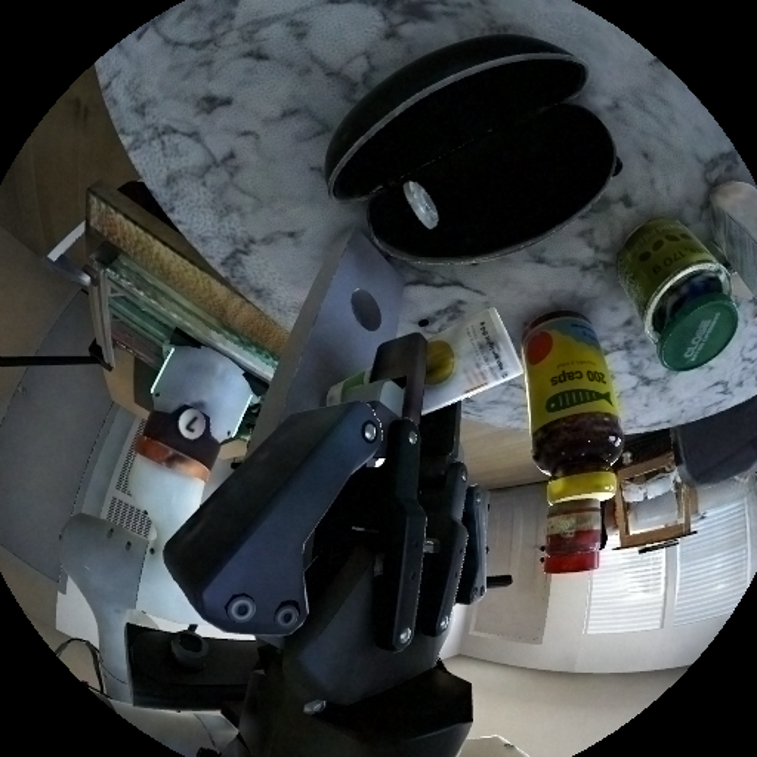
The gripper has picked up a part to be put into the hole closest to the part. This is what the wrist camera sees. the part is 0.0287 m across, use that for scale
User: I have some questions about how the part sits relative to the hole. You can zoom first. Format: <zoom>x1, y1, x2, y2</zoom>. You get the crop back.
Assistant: <zoom>220, 210, 590, 580</zoom>
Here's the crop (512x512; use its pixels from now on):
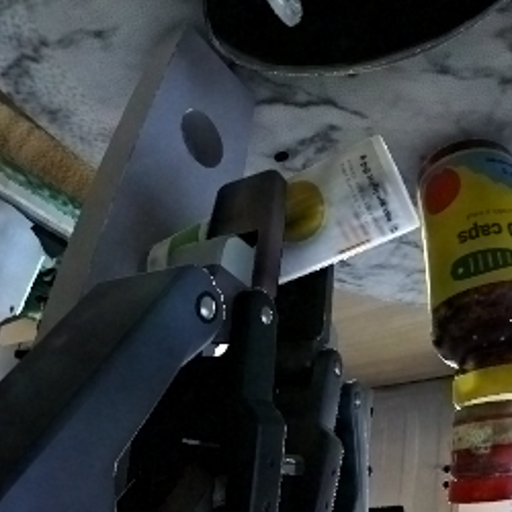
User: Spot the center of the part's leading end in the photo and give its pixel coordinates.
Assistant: (175, 280)
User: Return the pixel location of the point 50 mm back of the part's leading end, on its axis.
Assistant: (301, 224)
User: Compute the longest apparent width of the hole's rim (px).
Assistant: 81 px
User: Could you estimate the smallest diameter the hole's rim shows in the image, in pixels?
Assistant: 57 px
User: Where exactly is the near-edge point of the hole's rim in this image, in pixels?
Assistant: (137, 288)
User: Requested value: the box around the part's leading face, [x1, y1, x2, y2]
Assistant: [146, 242, 200, 318]
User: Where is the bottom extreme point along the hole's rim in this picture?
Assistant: (175, 321)
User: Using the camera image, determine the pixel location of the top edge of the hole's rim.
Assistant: (158, 242)
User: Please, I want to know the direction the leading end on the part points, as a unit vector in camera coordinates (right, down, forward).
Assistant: [-0.80, 0.38, 0.46]
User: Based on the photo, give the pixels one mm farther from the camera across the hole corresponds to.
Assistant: 1.9
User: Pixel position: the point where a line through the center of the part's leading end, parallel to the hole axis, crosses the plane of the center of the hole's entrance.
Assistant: (164, 282)
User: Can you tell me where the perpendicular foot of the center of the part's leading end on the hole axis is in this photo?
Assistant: (178, 280)
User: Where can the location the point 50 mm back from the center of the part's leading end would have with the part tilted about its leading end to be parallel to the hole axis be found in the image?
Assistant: (302, 252)
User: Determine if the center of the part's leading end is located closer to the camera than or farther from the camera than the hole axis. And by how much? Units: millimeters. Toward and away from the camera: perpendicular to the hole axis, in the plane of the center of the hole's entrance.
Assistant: closer, 1.6 mm
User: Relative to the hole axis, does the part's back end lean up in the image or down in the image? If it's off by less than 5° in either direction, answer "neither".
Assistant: up
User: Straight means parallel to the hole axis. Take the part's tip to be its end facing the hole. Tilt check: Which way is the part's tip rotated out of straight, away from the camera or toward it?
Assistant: The tip is rotated 7.2° toward the camera.
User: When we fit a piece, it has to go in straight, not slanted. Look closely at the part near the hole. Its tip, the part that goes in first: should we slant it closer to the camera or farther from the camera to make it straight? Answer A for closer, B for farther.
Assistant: B
